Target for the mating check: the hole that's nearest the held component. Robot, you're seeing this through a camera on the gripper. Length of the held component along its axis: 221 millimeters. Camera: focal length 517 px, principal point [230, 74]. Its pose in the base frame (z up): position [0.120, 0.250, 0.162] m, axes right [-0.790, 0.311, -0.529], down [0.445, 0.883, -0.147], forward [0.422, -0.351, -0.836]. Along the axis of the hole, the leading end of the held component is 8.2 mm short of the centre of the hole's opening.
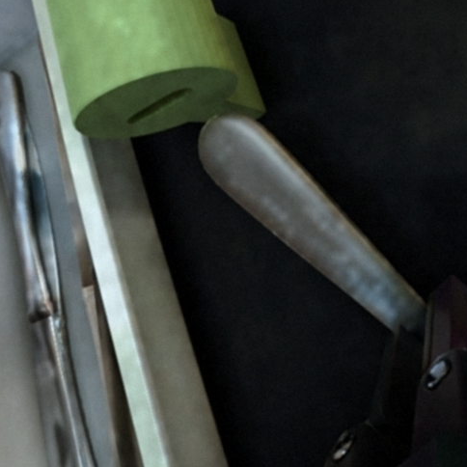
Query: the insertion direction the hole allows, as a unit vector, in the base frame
[0.00, -1.00, 0.00]
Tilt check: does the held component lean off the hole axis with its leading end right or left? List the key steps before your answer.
Leading end at [206, 123]
50 mm back along its center line: [348, 260]
If it were straight, that would be at [268, 315]
The difference has a component of 94.2 px right
At about 4.09 px/mm, that's 94.2 / 4.09 = 23.0 mm
Its tail end leans asin(23.0 / 50) = 27° that way, so its leading end points left
=> Left
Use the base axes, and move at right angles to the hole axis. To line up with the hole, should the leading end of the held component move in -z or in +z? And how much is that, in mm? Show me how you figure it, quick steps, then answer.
Move right ≈ -10.9 mm, along [-0.83, 0.00, -0.55]
Move away from the camera ≈ -1.6 mm, along [0.55, 0.00, -0.83]
z: -10.9 × -0.55 + -1.6 × -0.83 = 7.3 mm
=> +z, 7.3 mm
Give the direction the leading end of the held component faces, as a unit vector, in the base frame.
[0.39, -0.89, 0.25]
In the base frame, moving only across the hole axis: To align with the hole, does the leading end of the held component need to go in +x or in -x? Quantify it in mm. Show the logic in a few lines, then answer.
Move right ≈ -10.9 mm, along [-0.83, 0.00, -0.55]
Move away from the camera ≈ -1.6 mm, along [0.55, 0.00, -0.83]
x: -10.9 × -0.83 + -1.6 × 0.55 = 8.2 mm
=> +x, 8.2 mm
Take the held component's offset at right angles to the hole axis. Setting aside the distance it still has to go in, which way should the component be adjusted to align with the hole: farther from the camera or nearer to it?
Nearer
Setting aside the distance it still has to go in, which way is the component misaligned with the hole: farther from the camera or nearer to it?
Farther
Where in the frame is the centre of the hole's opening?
[159, 106]
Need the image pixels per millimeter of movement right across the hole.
3.7
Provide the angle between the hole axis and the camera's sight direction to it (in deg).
70°
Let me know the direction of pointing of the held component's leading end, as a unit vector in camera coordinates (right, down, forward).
[-0.71, -0.65, 0.27]
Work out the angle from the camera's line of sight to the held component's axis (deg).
76°
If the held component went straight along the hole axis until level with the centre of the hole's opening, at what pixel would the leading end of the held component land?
[197, 96]
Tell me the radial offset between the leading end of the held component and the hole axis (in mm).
11.0 mm
